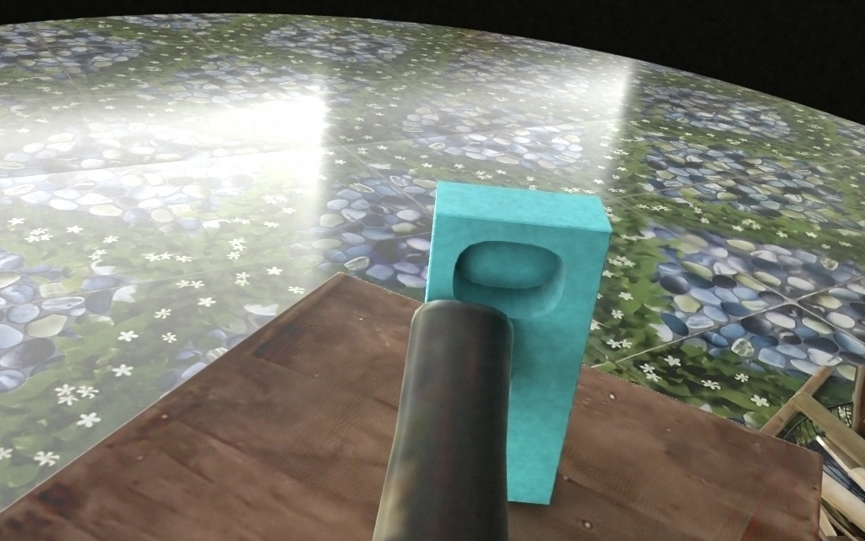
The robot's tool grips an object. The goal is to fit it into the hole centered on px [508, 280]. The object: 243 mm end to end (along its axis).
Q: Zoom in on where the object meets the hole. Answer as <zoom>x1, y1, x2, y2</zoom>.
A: <zoom>150, 41, 650, 541</zoom>
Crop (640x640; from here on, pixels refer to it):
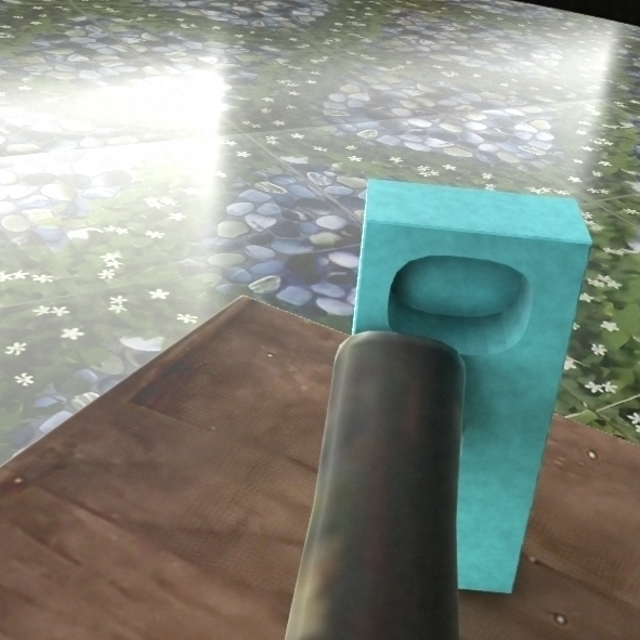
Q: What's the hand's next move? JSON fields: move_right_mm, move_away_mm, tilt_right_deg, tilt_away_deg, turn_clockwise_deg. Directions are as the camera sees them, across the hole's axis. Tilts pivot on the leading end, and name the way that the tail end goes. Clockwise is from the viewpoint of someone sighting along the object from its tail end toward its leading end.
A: {"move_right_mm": 13.9, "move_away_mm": -14.4, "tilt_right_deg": 3, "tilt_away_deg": 3, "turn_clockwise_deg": 0}
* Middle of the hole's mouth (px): (459, 306)
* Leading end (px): (399, 372)
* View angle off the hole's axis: 30°
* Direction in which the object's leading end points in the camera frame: [0.08, -0.43, 0.90]
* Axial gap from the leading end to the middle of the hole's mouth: 2.8 mm
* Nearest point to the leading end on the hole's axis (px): (460, 313)
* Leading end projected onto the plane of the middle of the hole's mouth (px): (399, 365)
